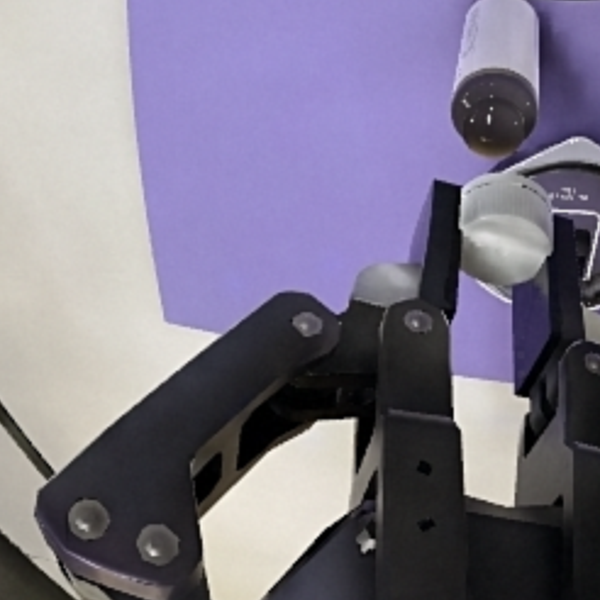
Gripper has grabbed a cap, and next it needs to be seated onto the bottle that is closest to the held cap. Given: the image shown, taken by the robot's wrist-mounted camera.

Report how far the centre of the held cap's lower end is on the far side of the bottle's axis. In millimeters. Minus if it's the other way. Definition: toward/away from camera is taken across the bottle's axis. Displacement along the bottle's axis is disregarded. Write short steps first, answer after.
Leading end at [502, 209], bottle at [493, 134]
Gap along the axis ≈ 35.1 mm
Pushed straight on, it lands at [506, 120]
Its miss has a component of 14.9 px nearer to the camera
Scale that way ≈ 3.17 px/mm
Offset = 14.9 / 3.17 = 4.7 mm
=> -4.7

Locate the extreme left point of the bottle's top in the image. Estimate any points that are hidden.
[462, 132]

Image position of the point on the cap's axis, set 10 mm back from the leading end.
[501, 241]

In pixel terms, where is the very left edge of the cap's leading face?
[453, 207]

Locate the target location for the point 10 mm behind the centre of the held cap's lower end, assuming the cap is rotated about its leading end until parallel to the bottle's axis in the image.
[501, 240]

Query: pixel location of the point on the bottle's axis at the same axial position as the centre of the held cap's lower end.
[487, 224]
